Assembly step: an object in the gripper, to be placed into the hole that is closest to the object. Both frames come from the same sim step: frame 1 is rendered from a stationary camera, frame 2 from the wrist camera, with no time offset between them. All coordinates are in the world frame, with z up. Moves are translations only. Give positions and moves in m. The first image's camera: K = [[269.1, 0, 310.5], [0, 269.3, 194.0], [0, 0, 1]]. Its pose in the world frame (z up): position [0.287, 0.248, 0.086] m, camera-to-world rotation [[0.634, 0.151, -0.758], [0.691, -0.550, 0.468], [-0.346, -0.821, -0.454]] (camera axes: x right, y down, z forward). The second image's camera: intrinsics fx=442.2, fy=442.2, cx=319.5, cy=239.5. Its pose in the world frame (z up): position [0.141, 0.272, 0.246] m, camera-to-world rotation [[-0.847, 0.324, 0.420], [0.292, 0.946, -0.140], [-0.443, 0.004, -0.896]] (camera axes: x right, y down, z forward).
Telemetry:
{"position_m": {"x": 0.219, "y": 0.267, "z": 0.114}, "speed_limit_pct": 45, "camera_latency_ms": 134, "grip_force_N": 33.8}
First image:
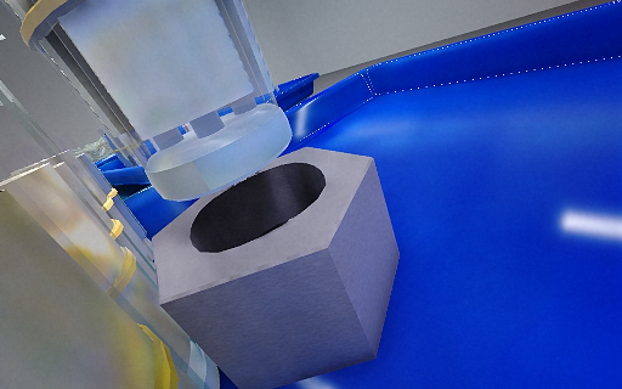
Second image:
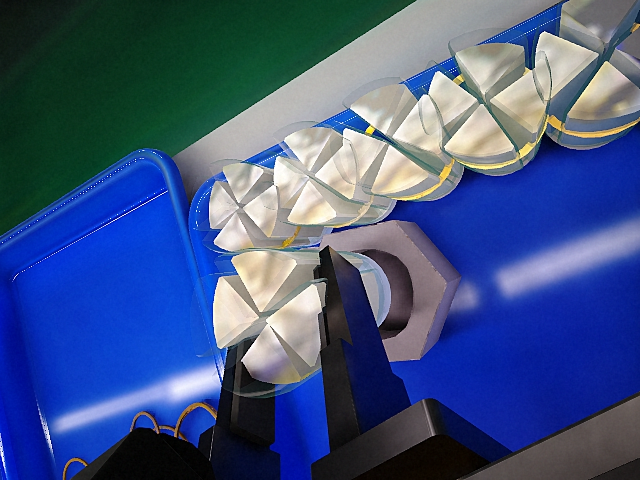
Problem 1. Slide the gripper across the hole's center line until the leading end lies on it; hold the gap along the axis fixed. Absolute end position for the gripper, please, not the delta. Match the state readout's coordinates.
{"x": 0.217, "y": 0.269, "z": 0.114}
